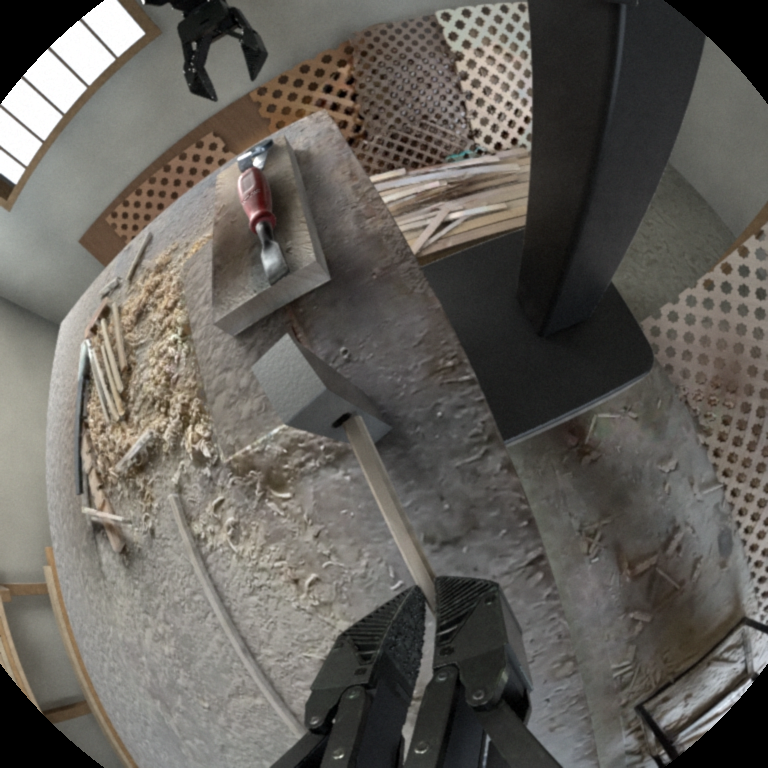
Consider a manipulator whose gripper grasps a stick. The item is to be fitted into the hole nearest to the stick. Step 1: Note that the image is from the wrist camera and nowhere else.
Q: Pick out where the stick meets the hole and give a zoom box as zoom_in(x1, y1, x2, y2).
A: zoom_in(310, 390, 410, 490)
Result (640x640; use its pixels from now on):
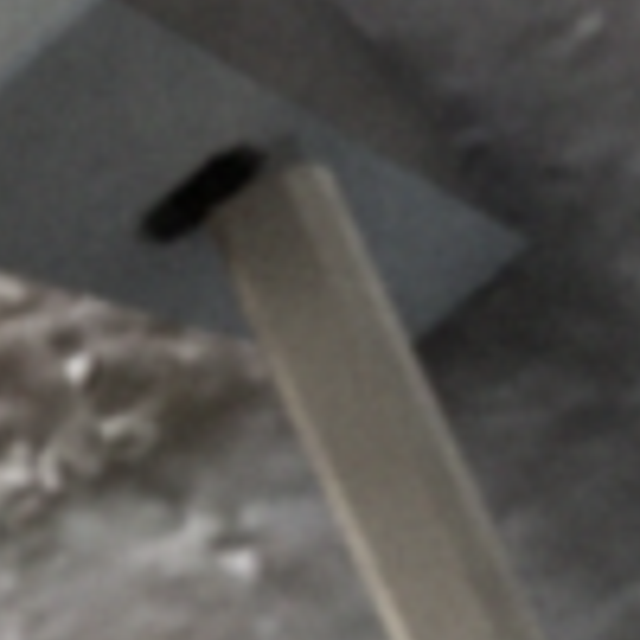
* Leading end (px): (267, 195)
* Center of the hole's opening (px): (201, 195)
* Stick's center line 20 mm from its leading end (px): (364, 413)
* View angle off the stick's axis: 75.4°
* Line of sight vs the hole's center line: 68.0°
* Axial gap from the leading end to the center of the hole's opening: 2.7 mm
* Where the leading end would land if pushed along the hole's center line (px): (249, 171)
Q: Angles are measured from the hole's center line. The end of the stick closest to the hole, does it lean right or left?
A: It leans right.
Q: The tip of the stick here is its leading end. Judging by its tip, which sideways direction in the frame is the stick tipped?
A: Right
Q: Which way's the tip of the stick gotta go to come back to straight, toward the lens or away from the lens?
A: Away
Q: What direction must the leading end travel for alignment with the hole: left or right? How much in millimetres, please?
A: 4.4 mm left
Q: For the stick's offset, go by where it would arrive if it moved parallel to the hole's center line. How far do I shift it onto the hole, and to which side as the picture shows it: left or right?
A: 4.4 mm to the left
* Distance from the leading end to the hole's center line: 4.8 mm
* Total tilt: 14.0°
